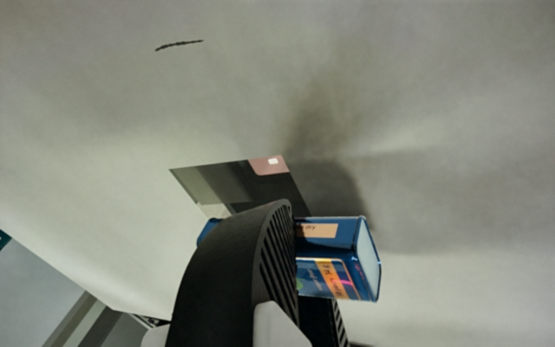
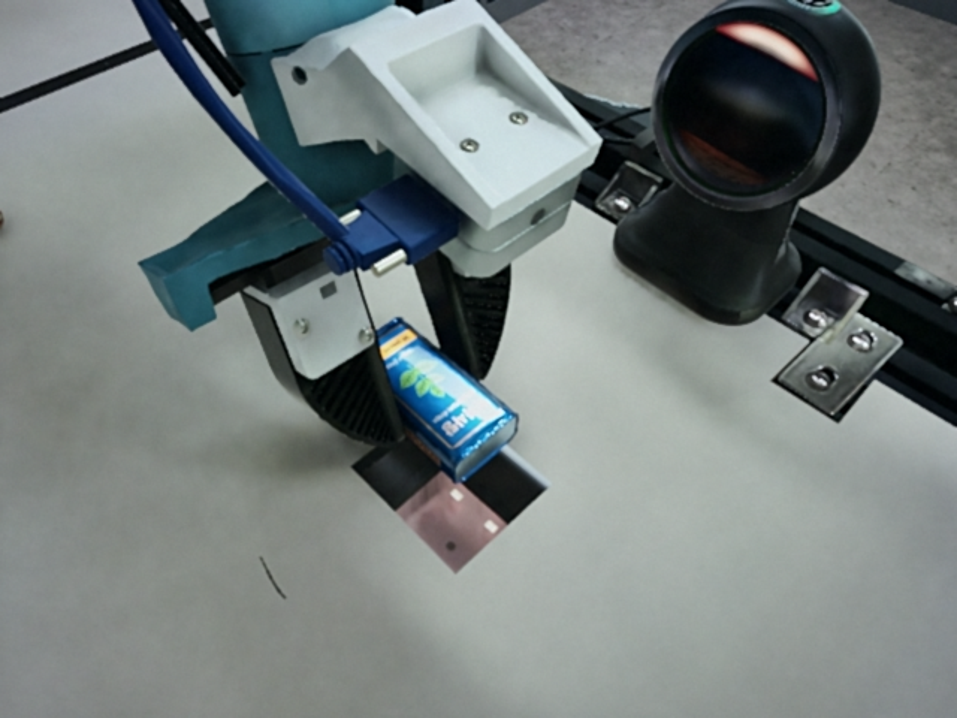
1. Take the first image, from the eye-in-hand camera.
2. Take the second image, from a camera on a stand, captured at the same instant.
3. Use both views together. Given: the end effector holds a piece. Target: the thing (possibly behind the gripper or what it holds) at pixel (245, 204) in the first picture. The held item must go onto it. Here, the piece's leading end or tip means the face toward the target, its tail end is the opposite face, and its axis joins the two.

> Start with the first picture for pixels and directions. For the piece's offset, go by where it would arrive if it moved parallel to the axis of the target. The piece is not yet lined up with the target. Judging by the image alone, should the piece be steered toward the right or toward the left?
Toward the left
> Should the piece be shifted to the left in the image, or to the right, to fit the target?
It should be shifted to the left.
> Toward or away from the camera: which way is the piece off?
Toward the camera
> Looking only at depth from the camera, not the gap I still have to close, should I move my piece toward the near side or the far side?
Toward the far side.
